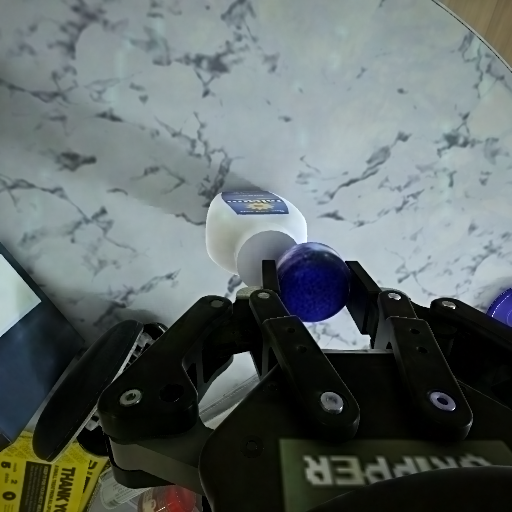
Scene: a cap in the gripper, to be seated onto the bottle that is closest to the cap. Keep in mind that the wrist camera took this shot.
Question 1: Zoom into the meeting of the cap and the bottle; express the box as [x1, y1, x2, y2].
[190, 180, 420, 410]
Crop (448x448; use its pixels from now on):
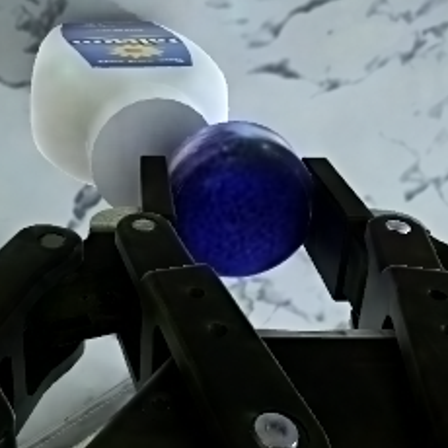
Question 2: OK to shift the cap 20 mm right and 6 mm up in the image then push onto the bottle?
Not yet. That move goes the wrong way. Swing the cap's tail end 7° right and 2° up in the image, pivoting on its leading end. Shift the cap 20 mm left and 6 mm up in the image. Then slide it straight on.
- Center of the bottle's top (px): (154, 160)
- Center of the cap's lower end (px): (230, 188)
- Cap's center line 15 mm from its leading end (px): (240, 213)
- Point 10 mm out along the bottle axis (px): (161, 173)
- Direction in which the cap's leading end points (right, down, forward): [-0.02, -0.36, 0.93]
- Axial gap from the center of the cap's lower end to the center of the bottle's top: 8 mm
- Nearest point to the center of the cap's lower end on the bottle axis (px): (159, 170)
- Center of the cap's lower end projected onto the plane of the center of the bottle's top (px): (222, 177)
